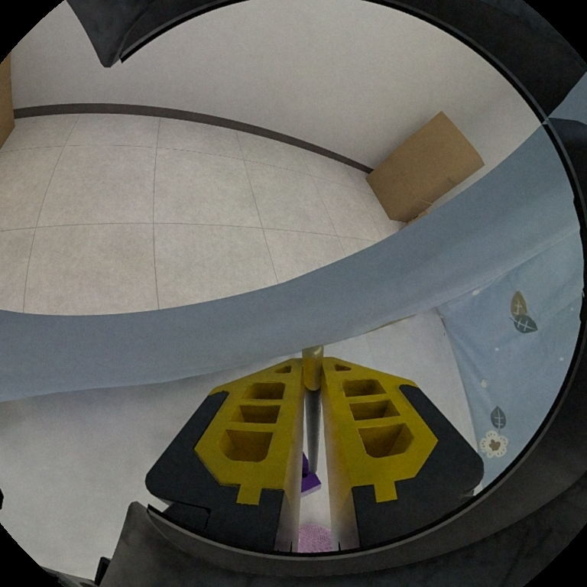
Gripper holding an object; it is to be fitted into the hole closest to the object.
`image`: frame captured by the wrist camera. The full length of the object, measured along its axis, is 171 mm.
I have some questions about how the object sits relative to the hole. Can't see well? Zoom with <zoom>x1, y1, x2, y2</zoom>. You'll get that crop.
<zoom>250, 420, 350, 520</zoom>
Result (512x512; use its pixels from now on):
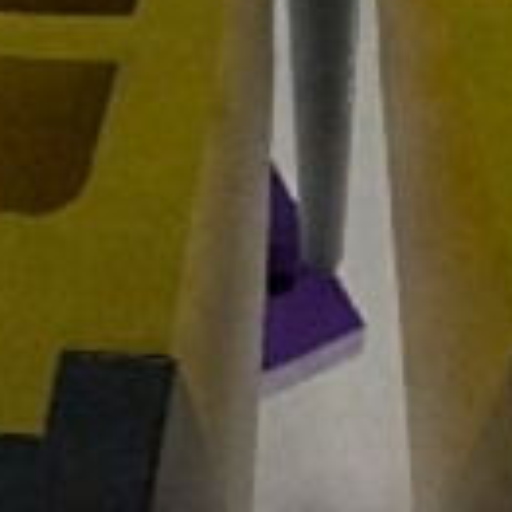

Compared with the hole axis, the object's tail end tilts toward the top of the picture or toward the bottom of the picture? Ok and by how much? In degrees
Up, 1°
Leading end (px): [322, 256]
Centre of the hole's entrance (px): [272, 269]
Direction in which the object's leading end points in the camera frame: [0.06, 0.79, 0.61]
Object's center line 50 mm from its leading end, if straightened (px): [319, 186]
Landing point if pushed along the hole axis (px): [322, 260]
